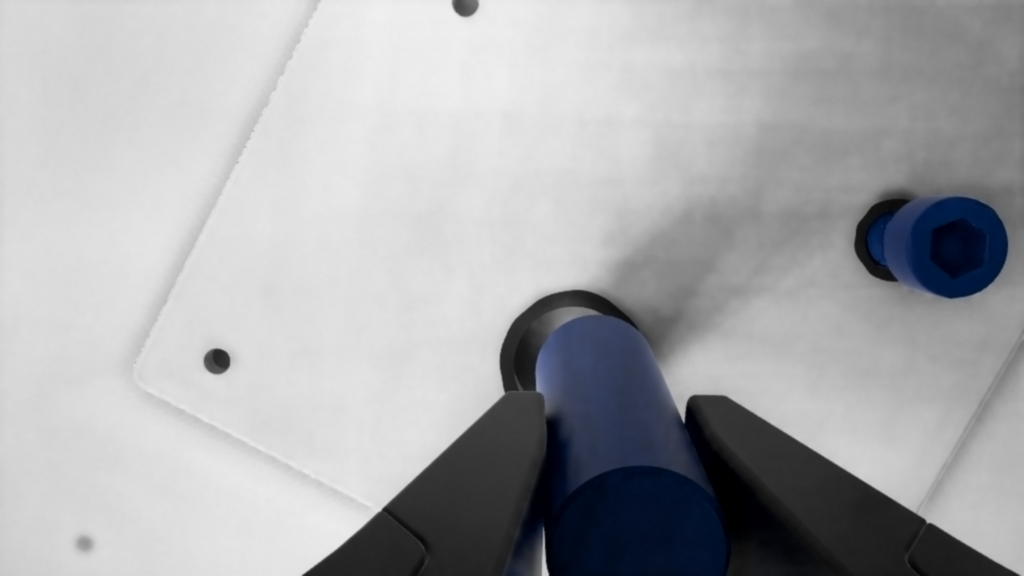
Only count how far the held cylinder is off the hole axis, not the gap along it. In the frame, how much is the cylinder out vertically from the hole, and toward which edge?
0.8 mm, toward the top edge

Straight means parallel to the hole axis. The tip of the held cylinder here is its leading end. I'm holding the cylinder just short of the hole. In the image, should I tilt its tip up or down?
Down

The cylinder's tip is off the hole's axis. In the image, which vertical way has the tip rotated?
Up

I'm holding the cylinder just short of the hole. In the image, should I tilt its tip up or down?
Down

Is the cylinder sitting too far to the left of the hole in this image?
No
